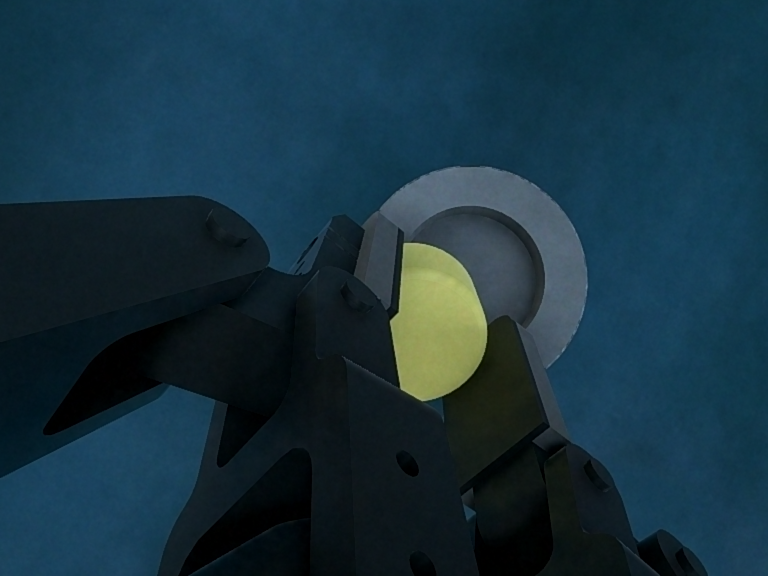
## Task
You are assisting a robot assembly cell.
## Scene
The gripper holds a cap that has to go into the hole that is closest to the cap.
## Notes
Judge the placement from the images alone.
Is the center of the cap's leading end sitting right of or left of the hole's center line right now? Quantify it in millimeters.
15.1 mm left
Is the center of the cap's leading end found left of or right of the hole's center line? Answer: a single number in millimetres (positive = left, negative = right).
+15.1
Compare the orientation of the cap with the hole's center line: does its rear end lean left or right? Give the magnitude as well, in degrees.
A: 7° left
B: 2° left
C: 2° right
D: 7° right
C
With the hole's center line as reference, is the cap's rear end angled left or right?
Right
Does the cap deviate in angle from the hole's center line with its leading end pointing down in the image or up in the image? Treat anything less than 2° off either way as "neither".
Up
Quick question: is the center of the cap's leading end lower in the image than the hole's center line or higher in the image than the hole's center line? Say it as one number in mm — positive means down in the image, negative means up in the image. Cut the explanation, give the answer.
+7.6
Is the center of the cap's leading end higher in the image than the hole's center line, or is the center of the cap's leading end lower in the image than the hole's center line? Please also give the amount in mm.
7.6 mm lower
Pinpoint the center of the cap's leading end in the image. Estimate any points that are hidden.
[409, 306]
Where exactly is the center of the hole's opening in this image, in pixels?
[470, 278]
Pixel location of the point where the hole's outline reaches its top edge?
[469, 205]
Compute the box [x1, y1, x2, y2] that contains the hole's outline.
[396, 205, 545, 352]
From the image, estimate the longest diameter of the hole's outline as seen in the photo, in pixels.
149
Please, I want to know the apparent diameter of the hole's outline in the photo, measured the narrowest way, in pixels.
146
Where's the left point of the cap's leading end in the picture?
[342, 308]
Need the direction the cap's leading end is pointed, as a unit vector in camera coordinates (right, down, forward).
[0.00, -0.37, 0.93]
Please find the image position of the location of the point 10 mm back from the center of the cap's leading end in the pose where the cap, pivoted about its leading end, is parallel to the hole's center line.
[409, 304]
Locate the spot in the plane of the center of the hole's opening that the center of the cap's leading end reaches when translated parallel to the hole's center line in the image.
[409, 308]
